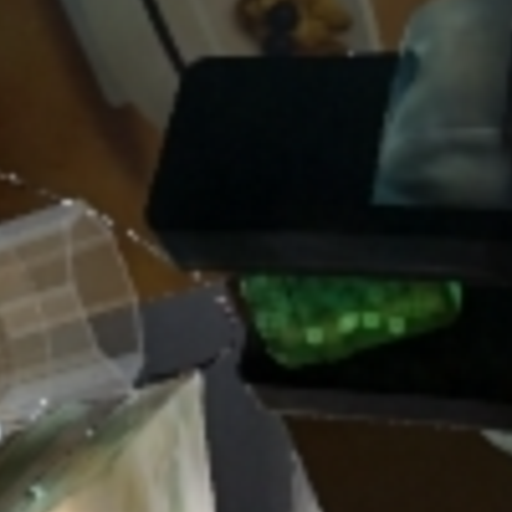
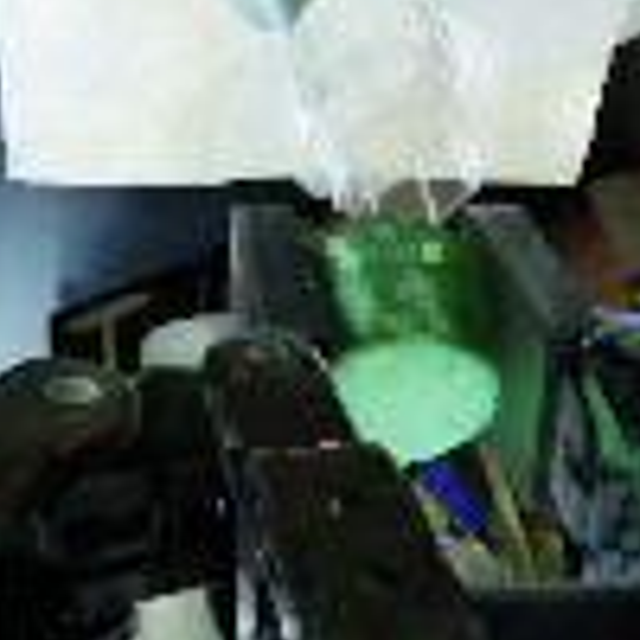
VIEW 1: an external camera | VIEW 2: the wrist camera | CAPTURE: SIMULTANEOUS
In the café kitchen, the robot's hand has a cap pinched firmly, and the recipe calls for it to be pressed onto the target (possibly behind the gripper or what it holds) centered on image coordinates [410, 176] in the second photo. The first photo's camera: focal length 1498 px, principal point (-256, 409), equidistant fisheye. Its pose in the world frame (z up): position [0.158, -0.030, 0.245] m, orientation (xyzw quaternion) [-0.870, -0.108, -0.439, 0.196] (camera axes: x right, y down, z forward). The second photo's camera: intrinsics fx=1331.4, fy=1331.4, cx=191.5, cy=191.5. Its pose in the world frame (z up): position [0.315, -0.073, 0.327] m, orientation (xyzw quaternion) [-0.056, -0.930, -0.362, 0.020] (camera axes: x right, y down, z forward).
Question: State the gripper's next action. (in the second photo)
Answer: Move the cap 8 mm to the right and 2 mm toward the viewer. Then slide it straight on.
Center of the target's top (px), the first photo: (105, 291)
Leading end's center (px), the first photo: (257, 253)
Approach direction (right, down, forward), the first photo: [-0.81, 0.25, 0.54]
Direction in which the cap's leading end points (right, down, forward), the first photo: [-0.81, 0.23, 0.54]
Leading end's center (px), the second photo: (373, 283)
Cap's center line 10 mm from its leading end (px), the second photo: (386, 342)
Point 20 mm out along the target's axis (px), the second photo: (442, 284)
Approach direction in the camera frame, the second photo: [-0.08, -0.67, 0.74]
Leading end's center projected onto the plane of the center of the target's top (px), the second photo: (353, 203)
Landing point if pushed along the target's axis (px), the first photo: (129, 292)

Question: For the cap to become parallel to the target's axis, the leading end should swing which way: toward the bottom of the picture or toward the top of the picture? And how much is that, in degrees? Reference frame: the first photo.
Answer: 1 degree down
